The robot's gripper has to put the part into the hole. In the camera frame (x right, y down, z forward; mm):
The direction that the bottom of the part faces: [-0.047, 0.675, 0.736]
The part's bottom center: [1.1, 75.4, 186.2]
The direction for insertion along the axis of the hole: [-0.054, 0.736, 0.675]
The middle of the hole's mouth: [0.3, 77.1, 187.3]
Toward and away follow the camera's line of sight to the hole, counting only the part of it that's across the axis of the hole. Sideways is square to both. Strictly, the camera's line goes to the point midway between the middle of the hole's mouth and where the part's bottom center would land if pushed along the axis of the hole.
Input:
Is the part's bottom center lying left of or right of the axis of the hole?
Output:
right

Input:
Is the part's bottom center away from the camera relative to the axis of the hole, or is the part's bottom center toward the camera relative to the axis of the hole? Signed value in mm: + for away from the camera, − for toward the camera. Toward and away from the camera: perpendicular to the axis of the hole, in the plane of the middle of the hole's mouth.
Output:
0.4

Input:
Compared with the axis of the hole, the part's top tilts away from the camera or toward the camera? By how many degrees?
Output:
toward, 5°
